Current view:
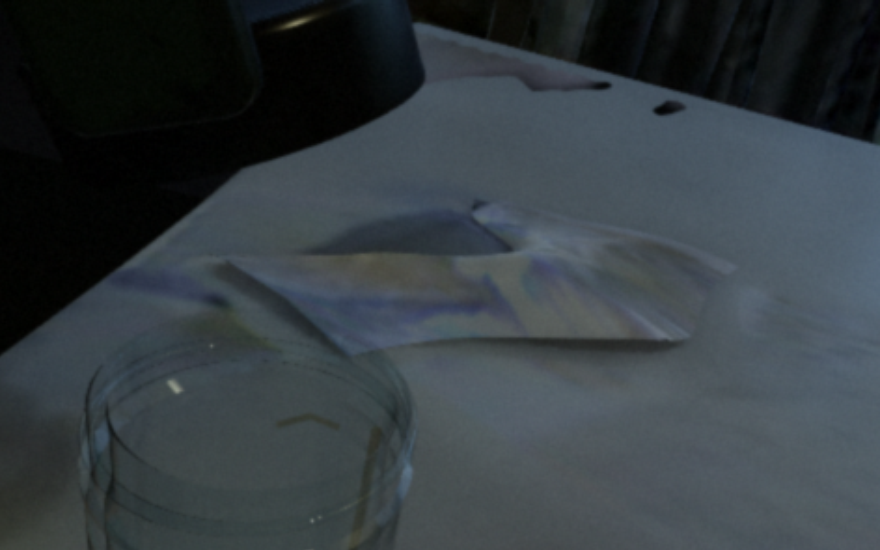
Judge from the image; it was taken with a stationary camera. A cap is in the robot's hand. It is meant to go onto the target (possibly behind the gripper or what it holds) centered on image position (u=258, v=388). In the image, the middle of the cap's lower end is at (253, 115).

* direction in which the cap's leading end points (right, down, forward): [0.18, 0.81, 0.55]
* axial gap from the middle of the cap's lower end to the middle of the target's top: 32.4 mm
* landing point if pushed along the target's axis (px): (249, 308)
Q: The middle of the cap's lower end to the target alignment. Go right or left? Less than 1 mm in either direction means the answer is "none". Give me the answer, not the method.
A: right
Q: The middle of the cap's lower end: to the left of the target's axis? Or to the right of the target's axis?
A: left
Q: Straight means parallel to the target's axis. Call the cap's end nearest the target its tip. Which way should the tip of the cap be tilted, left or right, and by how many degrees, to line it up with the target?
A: Left, 21 degrees
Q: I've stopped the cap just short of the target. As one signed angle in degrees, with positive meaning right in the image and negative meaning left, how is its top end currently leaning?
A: -21°
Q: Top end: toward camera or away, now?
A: away
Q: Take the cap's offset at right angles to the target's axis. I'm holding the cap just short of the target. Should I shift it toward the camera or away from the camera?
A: I should shift it toward the camera.
